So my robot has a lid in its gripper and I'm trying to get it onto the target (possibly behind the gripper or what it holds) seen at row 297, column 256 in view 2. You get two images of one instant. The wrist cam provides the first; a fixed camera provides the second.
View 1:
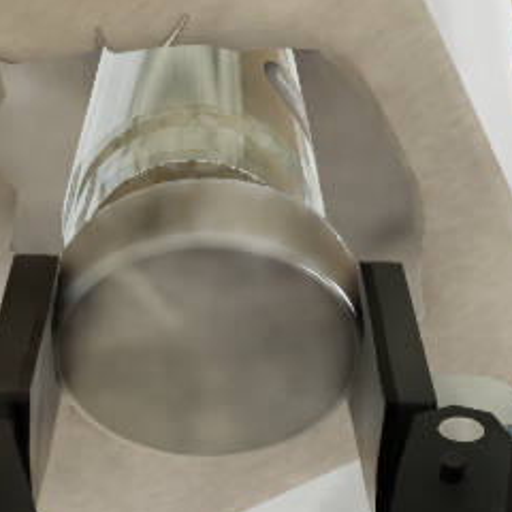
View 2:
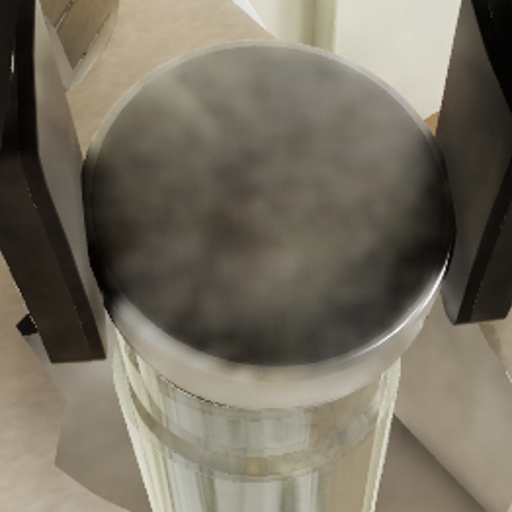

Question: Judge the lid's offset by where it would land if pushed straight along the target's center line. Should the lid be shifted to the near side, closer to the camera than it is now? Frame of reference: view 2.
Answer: Yes
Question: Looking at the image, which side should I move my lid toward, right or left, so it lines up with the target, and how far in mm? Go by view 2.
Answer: Left, 2.1 mm
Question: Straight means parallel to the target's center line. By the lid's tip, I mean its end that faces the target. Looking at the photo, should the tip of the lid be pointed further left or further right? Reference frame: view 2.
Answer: It should be pointed further right.
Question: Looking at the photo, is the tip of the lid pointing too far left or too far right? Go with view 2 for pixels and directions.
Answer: It's pointing too far left.
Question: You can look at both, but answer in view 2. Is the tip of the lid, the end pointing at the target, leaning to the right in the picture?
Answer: No
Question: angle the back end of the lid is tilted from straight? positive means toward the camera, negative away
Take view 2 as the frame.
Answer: +15°
